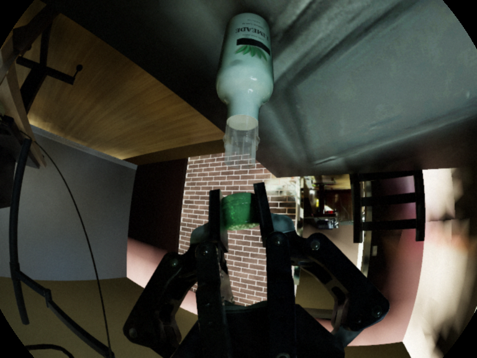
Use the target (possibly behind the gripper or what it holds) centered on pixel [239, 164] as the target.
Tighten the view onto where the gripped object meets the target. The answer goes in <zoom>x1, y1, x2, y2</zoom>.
<zoom>180, 150, 300, 270</zoom>
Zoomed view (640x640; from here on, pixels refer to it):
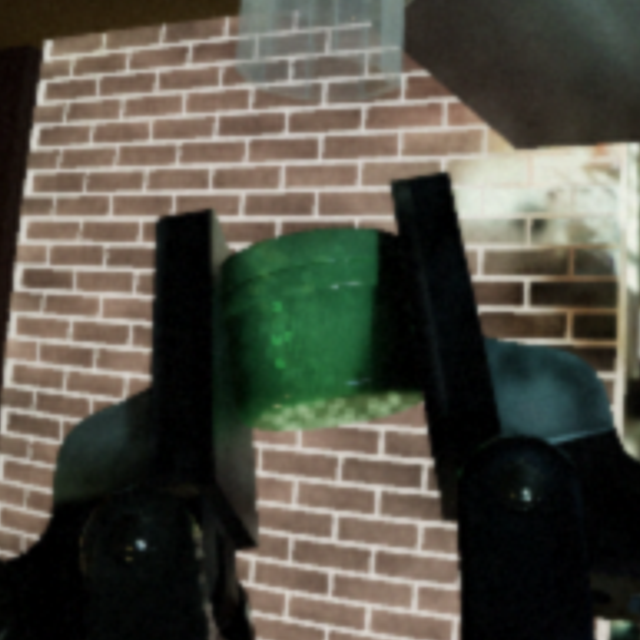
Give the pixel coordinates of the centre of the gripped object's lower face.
x=312, y=261
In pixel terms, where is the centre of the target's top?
x=318, y=78
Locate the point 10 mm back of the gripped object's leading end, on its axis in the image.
x=324, y=337
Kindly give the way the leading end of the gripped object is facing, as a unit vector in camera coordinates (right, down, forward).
[-0.14, -0.90, 0.41]
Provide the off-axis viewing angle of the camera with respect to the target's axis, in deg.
73
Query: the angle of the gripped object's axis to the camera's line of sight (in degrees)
72
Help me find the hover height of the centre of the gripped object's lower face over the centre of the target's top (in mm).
22
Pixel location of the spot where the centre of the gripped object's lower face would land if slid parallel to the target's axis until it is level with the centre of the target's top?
x=322, y=97
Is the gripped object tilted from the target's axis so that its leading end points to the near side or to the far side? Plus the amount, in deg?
12° to the far side
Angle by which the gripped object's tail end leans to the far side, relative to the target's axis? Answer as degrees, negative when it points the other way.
-12
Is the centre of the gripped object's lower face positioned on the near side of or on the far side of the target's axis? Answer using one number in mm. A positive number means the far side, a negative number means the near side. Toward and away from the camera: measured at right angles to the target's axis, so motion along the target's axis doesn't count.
+8
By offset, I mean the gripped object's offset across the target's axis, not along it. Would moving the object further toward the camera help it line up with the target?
Yes
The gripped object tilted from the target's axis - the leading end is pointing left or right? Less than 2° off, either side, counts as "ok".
Left
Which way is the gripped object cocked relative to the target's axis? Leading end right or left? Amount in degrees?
11° left
